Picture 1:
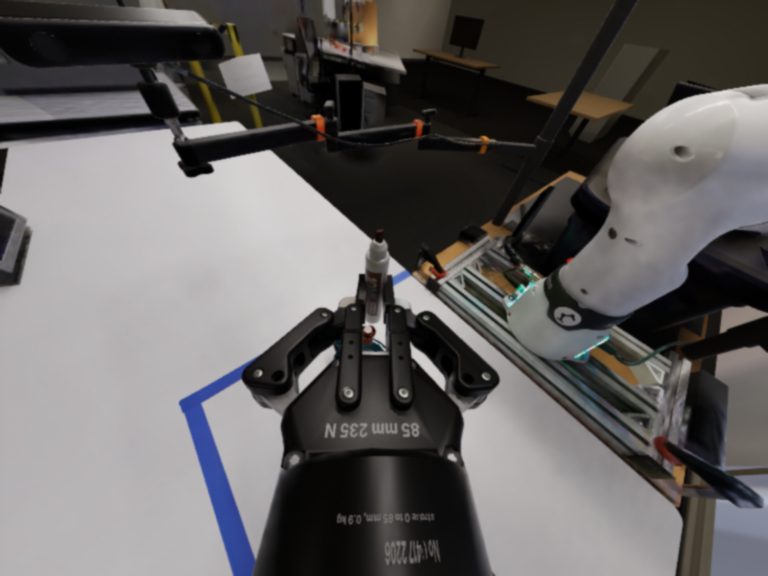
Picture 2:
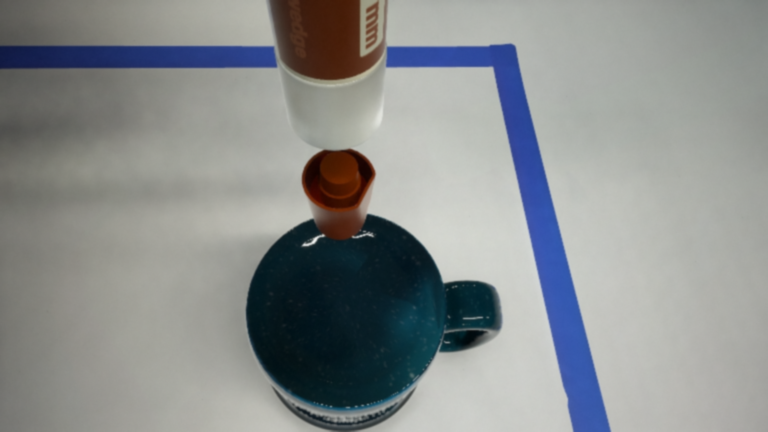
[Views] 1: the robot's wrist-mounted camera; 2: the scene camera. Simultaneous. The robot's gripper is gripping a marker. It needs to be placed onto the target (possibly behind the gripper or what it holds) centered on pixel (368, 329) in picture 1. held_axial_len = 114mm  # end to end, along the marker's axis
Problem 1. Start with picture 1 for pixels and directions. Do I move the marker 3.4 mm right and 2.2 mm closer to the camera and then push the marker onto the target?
Not yet. That move goes the wrong way. Tilt the marker's rear end 3.2 degrees farther from the camera, pivoting on its bottom. Move the marker 3.4 mm left and 2.2 mm closer to the camera. Then slide it straight on.

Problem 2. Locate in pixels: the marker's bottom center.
(372, 316)

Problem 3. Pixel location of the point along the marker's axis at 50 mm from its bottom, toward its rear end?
(375, 288)

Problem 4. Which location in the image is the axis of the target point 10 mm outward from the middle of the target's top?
(368, 325)

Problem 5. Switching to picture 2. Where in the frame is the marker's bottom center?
(335, 112)

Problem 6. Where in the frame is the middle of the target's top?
(339, 167)

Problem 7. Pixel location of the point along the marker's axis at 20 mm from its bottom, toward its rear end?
(329, 25)

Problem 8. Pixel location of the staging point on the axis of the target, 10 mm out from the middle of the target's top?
(338, 143)

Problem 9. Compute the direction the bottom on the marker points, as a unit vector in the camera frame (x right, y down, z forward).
[-0.05, 0.48, 0.88]

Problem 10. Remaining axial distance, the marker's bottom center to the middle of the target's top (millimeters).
26.1 mm

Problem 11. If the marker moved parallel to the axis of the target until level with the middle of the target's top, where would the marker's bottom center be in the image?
(336, 181)

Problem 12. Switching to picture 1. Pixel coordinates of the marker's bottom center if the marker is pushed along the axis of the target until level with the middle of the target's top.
(371, 328)

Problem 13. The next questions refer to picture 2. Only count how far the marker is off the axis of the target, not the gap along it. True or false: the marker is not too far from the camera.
True

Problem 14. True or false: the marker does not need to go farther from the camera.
False

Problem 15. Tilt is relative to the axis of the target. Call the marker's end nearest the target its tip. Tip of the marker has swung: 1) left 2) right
2

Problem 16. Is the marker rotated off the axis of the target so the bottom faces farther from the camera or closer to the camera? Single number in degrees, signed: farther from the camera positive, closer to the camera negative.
-2.8
